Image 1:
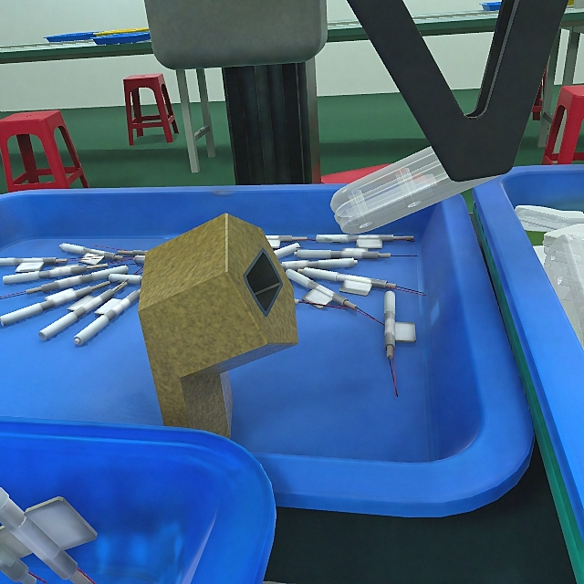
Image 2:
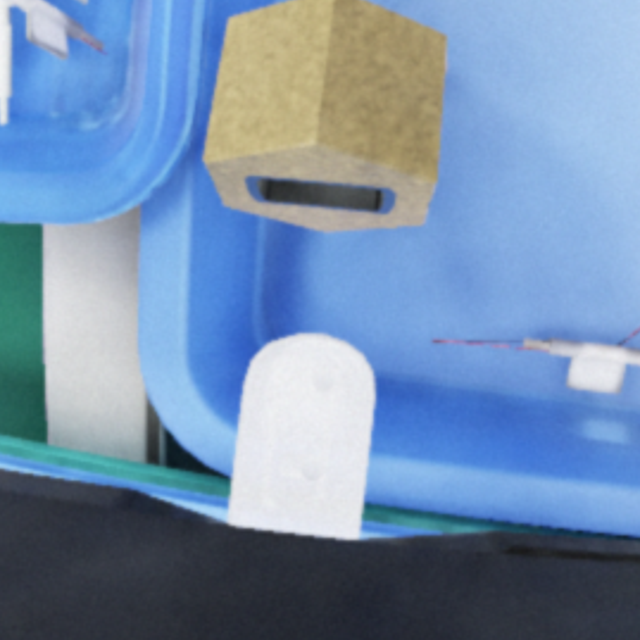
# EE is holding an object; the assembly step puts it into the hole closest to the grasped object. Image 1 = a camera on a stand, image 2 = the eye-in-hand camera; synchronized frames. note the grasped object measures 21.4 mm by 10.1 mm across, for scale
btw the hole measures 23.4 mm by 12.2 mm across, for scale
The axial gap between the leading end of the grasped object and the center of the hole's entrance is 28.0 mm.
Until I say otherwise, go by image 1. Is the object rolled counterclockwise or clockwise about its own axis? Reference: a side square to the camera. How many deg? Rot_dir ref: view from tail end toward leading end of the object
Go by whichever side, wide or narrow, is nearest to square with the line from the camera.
clockwise, 15°
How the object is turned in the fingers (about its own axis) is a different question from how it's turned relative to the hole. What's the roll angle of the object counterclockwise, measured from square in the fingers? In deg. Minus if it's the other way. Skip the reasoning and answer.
-23
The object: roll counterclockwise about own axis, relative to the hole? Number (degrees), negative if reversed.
-27
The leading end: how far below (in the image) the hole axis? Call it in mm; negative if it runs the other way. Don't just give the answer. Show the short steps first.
Leading end at (336, 219), hole at (264, 280)
Gap along the axis ≈ 28.0 mm
Pushed straight in, it lands at (254, 255)
Its miss has a component of 26.5 px toward the top of the picture
Scale that way ≈ 3.27 px/mm
Offset = 26.5 / 3.27 = 8.1 mm
So: -8.1
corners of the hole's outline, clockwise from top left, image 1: (263, 250), (281, 283), (265, 313), (245, 277)
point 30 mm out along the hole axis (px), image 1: (353, 242)
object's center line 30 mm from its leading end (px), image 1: (435, 175)
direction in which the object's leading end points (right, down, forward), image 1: [-0.88, 0.35, 0.33]
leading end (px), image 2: (315, 336)
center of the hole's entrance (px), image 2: (320, 195)
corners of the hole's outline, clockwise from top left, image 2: (254, 178), (385, 190), (382, 212), (262, 200)
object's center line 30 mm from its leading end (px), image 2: (294, 514)
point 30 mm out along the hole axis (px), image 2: (301, 353)
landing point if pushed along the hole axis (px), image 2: (333, 181)
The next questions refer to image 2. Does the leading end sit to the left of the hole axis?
no
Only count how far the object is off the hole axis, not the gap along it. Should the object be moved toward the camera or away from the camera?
away from the camera
